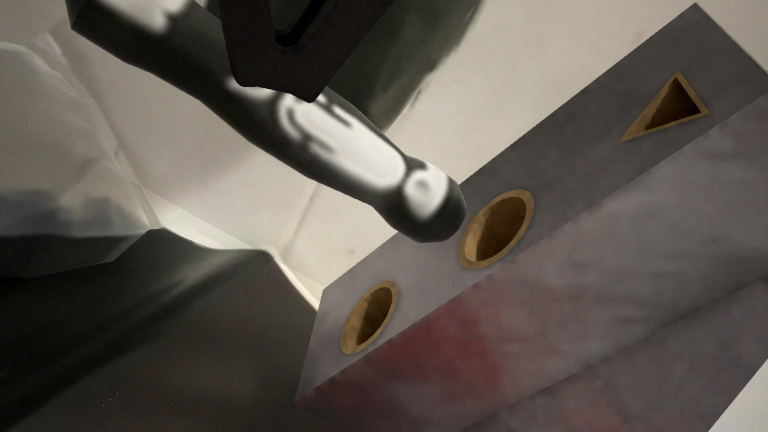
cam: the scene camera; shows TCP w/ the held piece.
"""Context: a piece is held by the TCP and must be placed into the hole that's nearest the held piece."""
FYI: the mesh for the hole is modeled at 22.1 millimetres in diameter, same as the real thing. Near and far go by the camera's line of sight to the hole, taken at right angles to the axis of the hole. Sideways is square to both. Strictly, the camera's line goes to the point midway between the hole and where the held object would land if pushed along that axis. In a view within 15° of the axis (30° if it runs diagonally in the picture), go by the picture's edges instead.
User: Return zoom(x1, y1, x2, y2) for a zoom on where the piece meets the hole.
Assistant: zoom(270, 0, 640, 370)
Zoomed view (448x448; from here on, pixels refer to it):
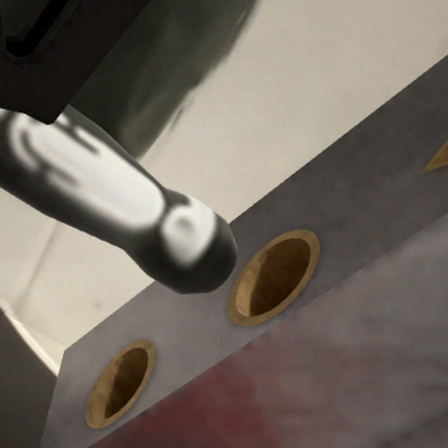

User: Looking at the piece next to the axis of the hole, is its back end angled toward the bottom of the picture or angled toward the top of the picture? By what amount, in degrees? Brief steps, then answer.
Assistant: Leading end at (215, 266)
50 mm back along its center line: (37, 147)
If it were straight, that would be at (47, 122)
The difference has a component of 23.4 px toward the bottom of the picture
At about 4.98 px/mm, that's 23.4 / 4.98 = 4.7 mm
Its back end leans asin(4.7 / 50) = 5° that way, so its leading end points toward the top of the picture
=> down, 5°

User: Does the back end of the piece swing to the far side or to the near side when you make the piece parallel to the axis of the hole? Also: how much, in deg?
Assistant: far side, 8°

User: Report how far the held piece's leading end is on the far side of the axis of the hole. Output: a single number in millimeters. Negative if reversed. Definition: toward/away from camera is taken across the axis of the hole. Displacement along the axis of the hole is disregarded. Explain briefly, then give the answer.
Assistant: Leading end at (215, 266), hole at (271, 276)
Gap along the axis ≈ 10.9 mm
Pushed straight in, it lands at (247, 293)
Its miss has a component of 6.9 px to the far side
Scale that way ≈ 2.12 px/mm
Offset = 6.9 / 2.12 = 3.3 mm
=> 3.3

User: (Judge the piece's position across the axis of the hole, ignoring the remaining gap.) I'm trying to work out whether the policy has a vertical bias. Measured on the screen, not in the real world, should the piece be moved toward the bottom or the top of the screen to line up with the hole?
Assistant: Top

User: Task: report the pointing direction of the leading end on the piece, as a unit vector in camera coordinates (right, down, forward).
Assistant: [0.75, 0.47, 0.47]

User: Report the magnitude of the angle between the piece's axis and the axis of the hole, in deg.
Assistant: 10°
